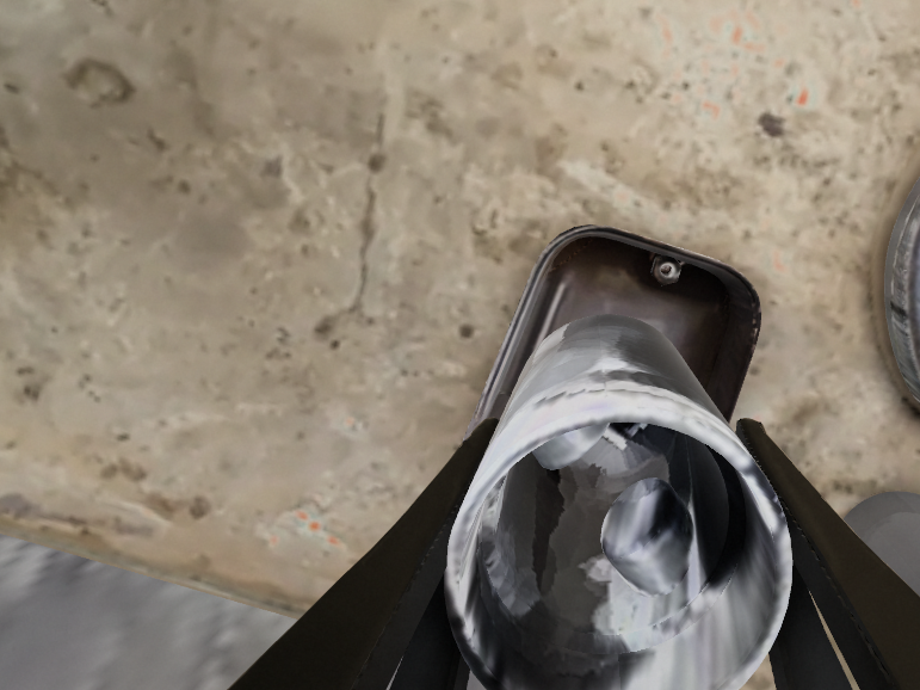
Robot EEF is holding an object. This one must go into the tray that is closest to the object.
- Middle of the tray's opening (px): (585, 449)
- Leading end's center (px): (602, 400)
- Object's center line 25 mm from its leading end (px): (598, 449)
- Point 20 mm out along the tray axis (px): (580, 486)
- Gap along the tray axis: 22.3 mm
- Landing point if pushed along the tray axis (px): (604, 372)
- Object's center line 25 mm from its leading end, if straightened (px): (598, 448)
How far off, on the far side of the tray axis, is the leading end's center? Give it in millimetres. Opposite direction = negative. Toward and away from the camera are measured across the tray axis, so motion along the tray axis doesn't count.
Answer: -30.6
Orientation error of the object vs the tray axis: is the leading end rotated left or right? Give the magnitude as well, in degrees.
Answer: 0.2° right
